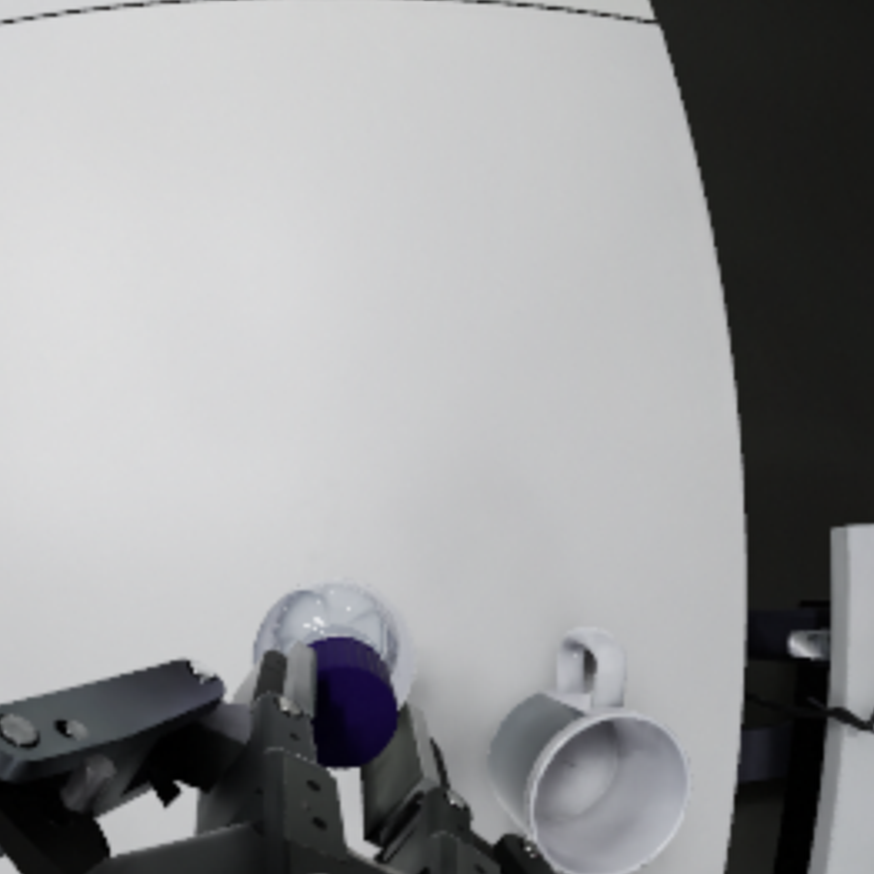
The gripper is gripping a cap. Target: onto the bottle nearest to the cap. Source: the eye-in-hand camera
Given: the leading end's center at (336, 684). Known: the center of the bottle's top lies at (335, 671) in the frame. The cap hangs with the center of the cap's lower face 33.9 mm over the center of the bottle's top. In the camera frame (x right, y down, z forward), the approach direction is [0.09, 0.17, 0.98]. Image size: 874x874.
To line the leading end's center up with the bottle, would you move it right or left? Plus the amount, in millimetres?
0 mm

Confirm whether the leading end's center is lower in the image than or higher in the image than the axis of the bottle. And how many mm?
0 mm

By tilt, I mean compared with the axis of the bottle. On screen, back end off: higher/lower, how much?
Lower, 14°

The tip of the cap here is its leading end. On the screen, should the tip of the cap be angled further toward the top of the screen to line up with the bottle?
No
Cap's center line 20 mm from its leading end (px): (340, 712)
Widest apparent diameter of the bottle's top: 96 px
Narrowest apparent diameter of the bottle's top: 92 px
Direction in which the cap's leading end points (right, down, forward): [0.05, -0.07, 1.00]
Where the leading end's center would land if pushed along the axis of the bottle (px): (334, 670)
